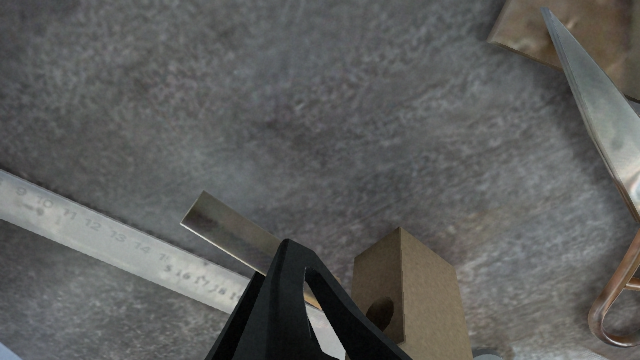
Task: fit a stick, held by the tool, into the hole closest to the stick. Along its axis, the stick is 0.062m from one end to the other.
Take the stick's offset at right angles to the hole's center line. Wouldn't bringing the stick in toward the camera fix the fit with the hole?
Yes
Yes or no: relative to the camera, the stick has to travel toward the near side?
Yes
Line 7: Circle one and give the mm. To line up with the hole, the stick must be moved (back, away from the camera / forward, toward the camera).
Forward, toward the camera, 9 mm
